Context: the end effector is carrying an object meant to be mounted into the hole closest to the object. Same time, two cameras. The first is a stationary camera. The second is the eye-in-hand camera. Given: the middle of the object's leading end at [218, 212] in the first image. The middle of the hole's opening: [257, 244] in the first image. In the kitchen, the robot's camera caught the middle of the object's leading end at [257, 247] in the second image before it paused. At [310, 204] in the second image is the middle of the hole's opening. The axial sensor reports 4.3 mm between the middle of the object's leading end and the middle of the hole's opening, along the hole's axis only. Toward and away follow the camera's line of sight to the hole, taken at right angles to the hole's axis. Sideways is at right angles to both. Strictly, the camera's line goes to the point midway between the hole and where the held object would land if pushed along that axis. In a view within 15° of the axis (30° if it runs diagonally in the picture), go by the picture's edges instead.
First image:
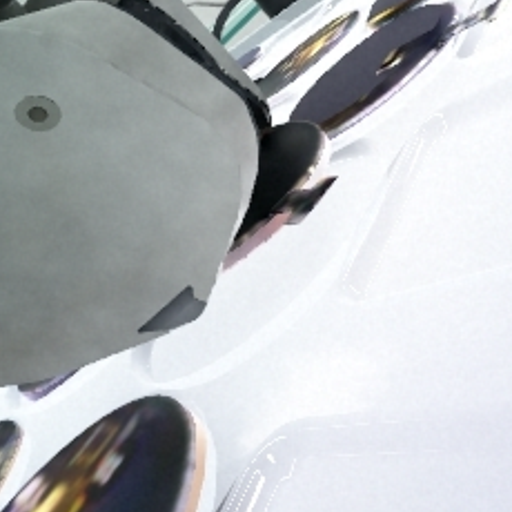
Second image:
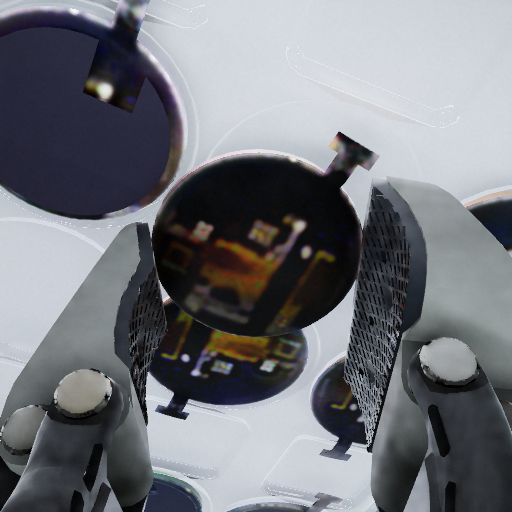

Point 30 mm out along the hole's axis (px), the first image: [122, 99]
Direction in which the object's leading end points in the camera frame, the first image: [0.52, 0.81, 0.29]
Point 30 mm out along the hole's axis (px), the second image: [319, 301]
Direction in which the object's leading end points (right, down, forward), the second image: [0.00, -0.51, 0.86]
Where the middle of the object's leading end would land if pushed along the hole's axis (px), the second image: [257, 235]
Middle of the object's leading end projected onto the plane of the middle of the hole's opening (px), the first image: [234, 230]
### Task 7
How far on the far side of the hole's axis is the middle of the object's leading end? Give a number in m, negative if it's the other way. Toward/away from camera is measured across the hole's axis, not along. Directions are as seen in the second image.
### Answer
+0.008
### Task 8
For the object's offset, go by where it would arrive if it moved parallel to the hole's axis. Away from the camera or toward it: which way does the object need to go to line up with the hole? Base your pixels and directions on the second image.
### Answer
toward
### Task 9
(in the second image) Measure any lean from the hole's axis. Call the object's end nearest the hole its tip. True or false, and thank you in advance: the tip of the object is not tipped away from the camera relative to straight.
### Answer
False
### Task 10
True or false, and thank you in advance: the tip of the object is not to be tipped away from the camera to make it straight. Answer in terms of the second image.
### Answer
True
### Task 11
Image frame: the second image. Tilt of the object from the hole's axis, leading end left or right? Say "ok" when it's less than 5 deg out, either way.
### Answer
ok
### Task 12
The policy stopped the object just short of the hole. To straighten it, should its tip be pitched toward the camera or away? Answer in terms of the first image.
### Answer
Its tip should be pitched toward the camera.
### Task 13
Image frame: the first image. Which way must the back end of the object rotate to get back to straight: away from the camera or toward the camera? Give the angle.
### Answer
Away from the camera, 5°
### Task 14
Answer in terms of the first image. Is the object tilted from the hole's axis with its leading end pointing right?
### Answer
No
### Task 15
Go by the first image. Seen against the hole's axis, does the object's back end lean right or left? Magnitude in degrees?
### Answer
Right, 7 deg
